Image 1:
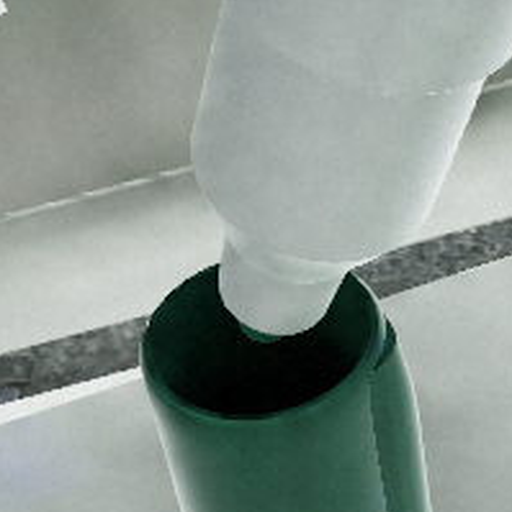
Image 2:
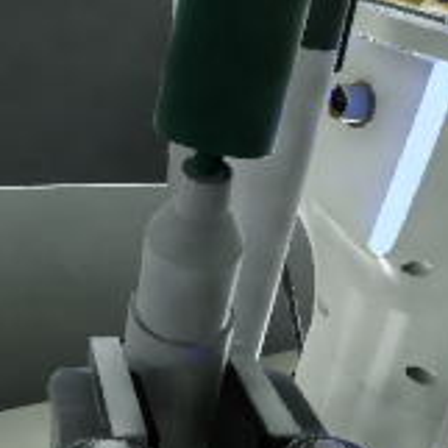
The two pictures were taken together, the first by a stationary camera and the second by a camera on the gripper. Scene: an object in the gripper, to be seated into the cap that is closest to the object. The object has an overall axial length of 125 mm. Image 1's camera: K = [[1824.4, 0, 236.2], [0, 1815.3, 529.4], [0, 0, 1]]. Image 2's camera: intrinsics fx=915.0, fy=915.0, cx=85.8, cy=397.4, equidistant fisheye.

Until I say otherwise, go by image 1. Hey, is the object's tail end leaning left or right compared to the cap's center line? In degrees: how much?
Right, 17°
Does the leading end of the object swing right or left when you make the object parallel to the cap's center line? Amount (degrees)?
Right, 17°
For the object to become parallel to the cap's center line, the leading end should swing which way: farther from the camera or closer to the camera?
Closer
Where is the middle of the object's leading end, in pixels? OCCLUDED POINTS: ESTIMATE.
[260, 329]
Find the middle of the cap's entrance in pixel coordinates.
[260, 334]
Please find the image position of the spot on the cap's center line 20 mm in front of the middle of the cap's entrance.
[213, 81]
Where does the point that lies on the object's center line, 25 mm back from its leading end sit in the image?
[352, 48]
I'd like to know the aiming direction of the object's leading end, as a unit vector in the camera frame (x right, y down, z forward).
[-0.18, 0.50, 0.85]
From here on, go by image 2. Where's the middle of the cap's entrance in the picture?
[212, 139]
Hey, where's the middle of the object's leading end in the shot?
[211, 143]
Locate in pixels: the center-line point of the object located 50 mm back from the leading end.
[169, 393]
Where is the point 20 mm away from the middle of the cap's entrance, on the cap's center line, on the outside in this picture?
[183, 279]
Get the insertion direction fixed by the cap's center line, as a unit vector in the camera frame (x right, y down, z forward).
[0.15, -0.85, -0.50]
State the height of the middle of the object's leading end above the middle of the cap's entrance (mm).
0.6 mm
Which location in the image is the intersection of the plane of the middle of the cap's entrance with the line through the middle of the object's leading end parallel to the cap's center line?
[212, 139]
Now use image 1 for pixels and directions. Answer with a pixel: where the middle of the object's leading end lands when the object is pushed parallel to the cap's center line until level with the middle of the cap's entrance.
[262, 336]
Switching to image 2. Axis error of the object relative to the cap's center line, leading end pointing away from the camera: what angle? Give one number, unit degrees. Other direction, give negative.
-20
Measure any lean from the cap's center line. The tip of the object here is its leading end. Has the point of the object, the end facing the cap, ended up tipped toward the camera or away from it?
Toward the camera
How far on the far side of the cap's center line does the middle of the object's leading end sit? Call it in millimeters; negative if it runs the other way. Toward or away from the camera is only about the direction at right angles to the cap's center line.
0.2
